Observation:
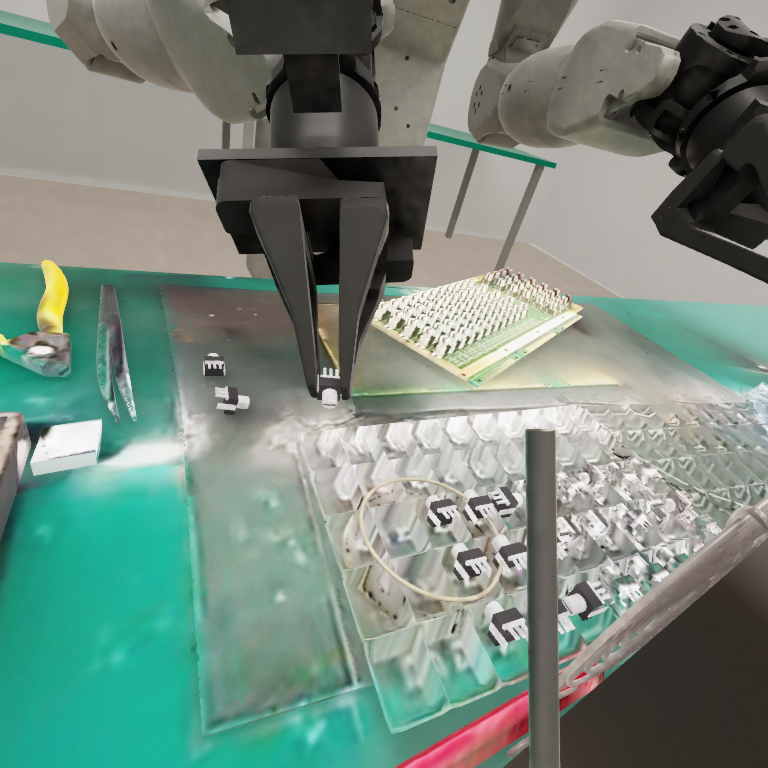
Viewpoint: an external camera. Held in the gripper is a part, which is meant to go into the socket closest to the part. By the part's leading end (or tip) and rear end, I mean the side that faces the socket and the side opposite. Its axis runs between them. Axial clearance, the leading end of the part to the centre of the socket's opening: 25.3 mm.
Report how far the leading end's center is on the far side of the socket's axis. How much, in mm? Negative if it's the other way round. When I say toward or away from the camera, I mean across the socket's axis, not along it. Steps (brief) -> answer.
Leading end at (328, 396), socket at (323, 449)
Gap along the axis ≈ 25.3 mm
Pushed straight in, it lands at (318, 439)
Its miss has a component of 8.5 px to the far side
Scale that way ≈ 1.49 px/mm
Offset = 8.5 / 1.49 = 5.7 mm
Final answer: 5.7
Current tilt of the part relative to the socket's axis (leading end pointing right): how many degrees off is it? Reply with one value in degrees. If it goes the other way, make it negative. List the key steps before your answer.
Leading end at (328, 396)
10 mm back along its center line: (331, 381)
If it were straight, that would be at (332, 377)
The difference has a component of 0.0 px left
At about 2.4 px/mm, that's 0.0 / 2.4 = 0.0 mm
Its rear end leans asin(0.0 / 10) = 0° that way
Final answer: 0
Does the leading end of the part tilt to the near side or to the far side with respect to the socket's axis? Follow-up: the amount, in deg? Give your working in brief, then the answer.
If it were straight, the part would be seen about 54° from end-on
It's seen about 41° from end-on
Its rear end leans 54 - 41 = 13° to the near side, so its leading end points to the far side
Final answer: far side, 13°
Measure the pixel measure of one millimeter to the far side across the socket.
1.5
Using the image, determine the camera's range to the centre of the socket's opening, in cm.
20.6 cm
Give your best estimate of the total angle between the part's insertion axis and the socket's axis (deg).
13°
